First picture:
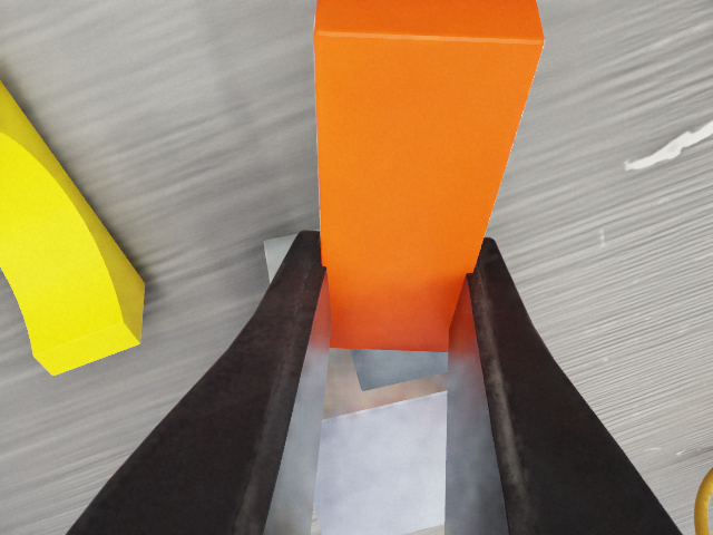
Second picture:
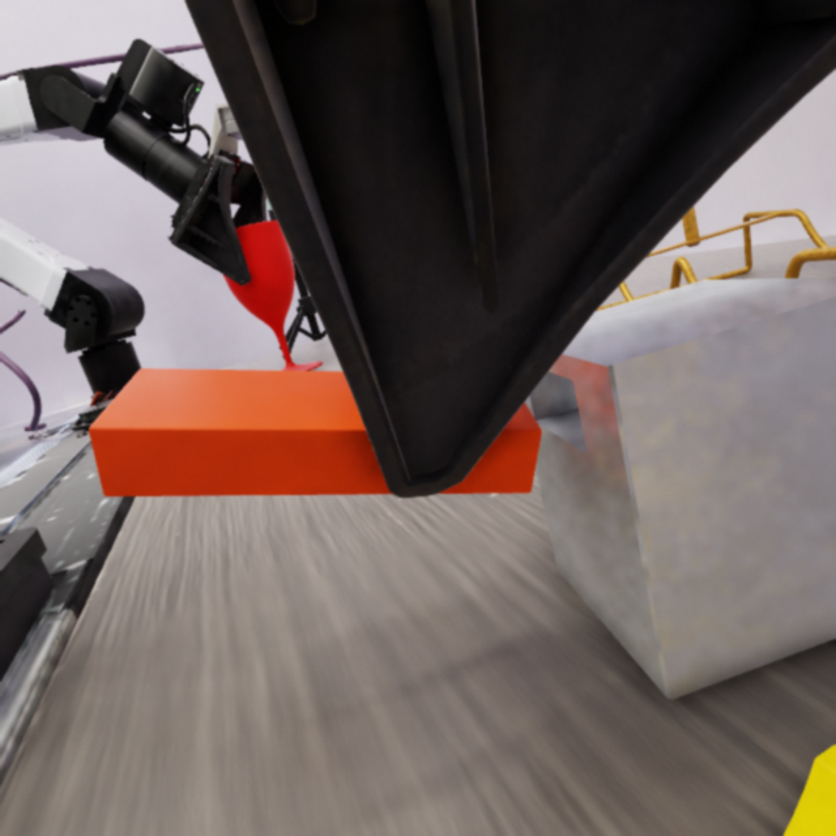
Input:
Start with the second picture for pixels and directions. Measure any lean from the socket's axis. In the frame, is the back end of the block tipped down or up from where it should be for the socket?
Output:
up
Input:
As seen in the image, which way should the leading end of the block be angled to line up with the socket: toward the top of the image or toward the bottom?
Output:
top
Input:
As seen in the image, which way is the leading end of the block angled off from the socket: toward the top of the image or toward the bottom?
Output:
bottom
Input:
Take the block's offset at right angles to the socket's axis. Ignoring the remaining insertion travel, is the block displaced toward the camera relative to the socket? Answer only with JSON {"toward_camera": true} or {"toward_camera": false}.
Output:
{"toward_camera": true}
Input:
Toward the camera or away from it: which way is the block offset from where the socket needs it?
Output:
Toward
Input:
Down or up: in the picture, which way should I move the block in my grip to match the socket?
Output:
up
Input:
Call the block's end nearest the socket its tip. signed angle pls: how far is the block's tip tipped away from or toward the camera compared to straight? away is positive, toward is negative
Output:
+2°
